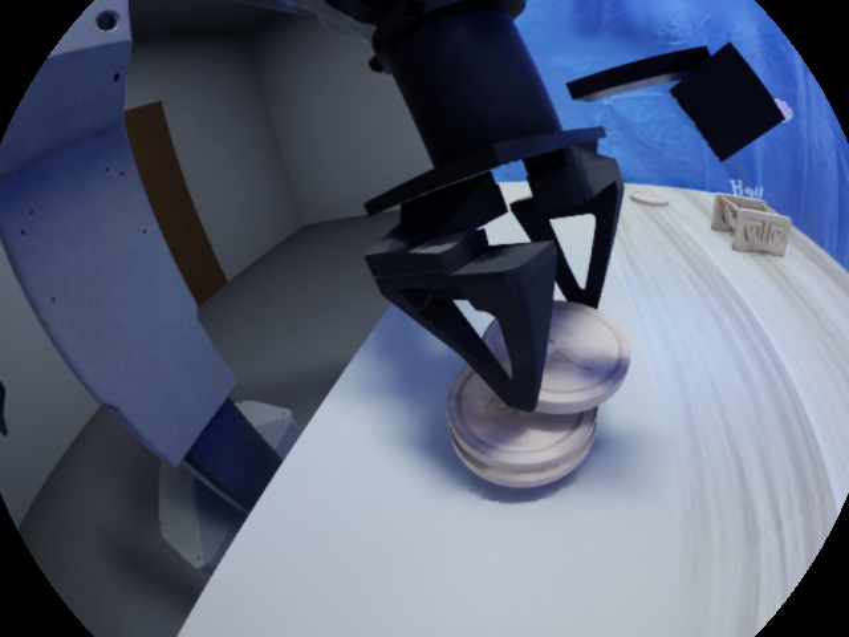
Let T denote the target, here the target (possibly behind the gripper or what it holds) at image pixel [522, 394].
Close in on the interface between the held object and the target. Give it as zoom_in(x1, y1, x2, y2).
zoom_in(380, 247, 770, 637)
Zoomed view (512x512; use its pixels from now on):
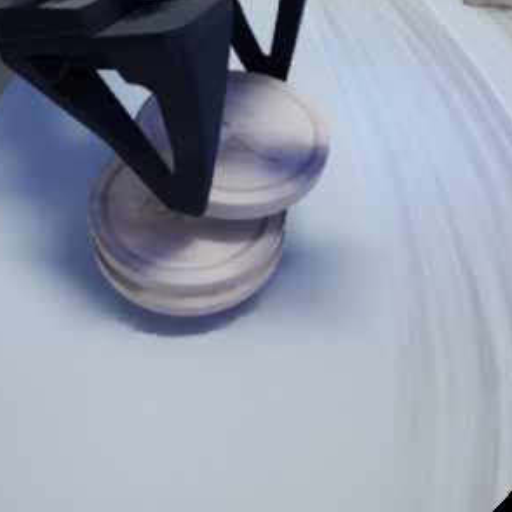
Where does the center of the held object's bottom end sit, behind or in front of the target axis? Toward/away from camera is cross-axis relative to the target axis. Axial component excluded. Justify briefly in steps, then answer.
Lower end at (230, 141), target at (188, 194)
Gap along the axis ≈ 10.8 mm
Pushed straight on, it lands at (228, 160)
Its miss has a component of 36.4 px away from the viewer
Scale that way ≈ 1.84 px/mm
Offset = 36.4 / 1.84 = 19.8 mm
Answer: behind
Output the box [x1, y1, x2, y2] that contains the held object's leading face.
[133, 84, 325, 220]
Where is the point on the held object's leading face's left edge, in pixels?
(135, 136)
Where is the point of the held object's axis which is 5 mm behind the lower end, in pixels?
(231, 131)
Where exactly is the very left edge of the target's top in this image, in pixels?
(90, 185)
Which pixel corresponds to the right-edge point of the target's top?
(288, 199)
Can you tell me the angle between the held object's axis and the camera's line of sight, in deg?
48°
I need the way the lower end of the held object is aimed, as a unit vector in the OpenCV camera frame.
[0.19, 0.81, 0.56]
